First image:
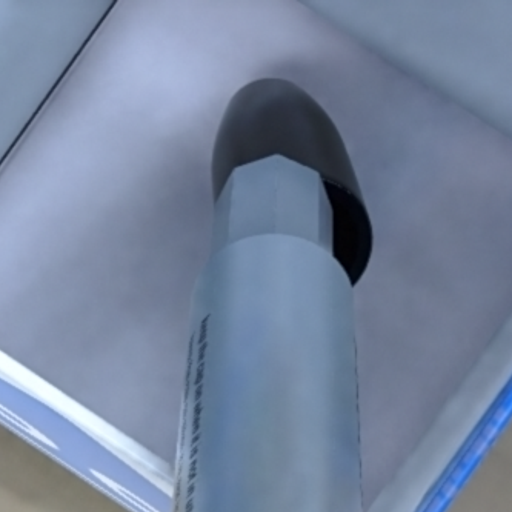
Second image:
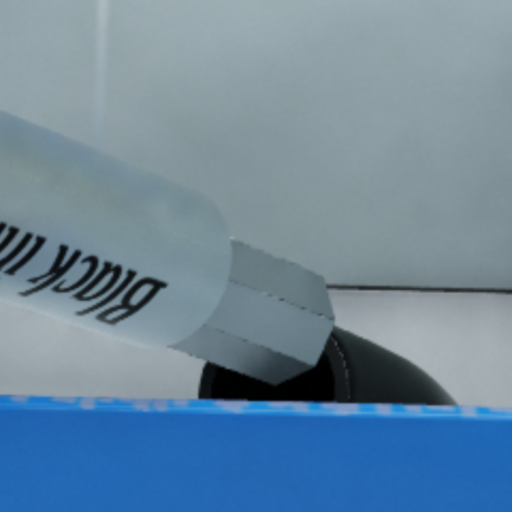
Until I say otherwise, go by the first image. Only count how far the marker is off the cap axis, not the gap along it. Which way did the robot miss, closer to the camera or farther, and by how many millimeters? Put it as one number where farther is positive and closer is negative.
-8.6 mm
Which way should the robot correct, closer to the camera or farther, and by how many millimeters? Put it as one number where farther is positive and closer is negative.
+8.6 mm
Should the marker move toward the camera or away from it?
away
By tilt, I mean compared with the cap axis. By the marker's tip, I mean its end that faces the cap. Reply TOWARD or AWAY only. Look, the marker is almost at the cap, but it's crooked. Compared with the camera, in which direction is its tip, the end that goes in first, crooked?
TOWARD
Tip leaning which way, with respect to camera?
Toward the camera.
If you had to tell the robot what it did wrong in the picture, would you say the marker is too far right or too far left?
I'd say it's too far left.
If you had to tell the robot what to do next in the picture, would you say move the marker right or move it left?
I'd say move it right.
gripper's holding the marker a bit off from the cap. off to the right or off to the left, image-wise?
to the left
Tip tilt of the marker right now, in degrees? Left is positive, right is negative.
-6°
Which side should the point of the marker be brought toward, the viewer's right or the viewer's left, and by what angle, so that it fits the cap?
The viewer's left, 6°
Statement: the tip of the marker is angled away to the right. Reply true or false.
true
